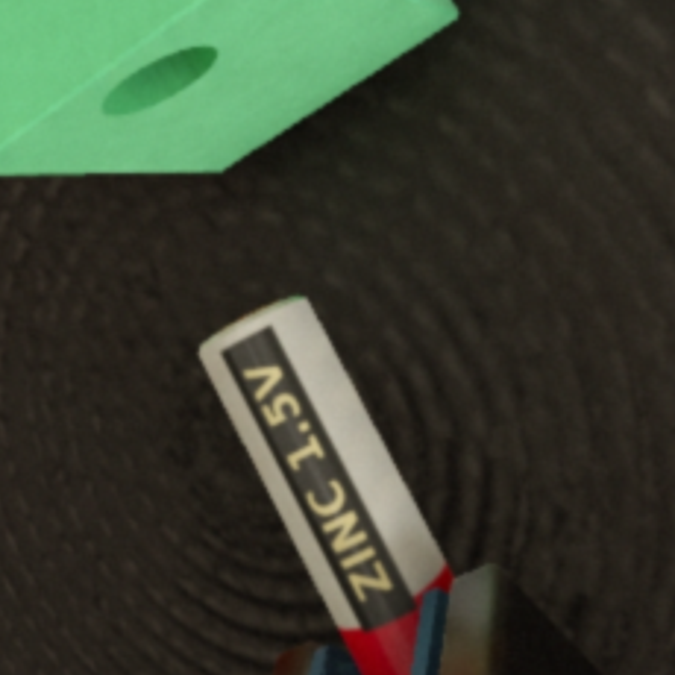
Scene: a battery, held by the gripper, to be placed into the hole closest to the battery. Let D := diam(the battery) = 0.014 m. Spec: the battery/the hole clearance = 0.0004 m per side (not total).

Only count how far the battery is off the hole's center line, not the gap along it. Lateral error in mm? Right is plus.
-3.3 mm
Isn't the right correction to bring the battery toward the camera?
Yes
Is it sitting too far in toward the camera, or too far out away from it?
Too far out away from it
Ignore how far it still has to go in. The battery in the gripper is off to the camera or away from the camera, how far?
Away from the camera, 6.1 mm.
